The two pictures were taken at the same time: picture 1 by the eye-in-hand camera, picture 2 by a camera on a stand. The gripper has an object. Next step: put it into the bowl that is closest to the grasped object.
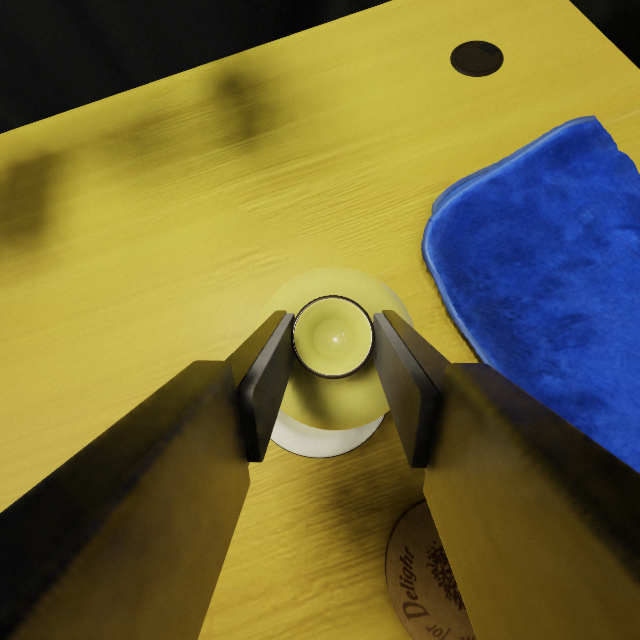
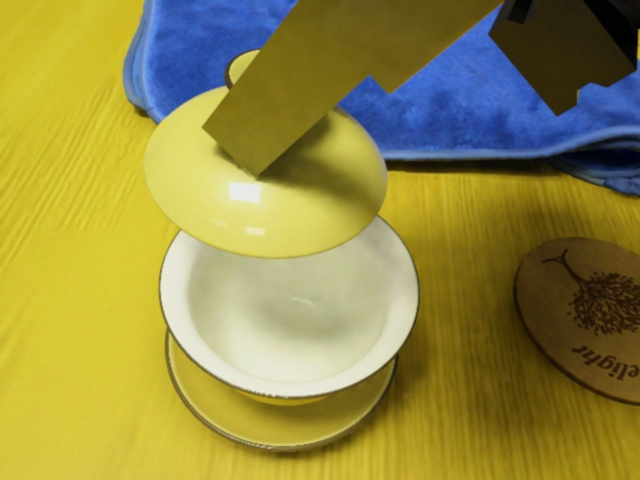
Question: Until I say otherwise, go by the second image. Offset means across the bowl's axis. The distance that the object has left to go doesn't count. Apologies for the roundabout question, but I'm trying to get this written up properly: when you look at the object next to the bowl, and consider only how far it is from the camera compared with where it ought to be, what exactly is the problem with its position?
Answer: It's too far from the camera

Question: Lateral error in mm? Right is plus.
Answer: -9.7 mm

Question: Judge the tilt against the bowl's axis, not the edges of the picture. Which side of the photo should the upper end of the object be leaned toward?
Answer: The left.

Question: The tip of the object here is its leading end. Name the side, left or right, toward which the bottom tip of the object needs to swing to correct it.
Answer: right
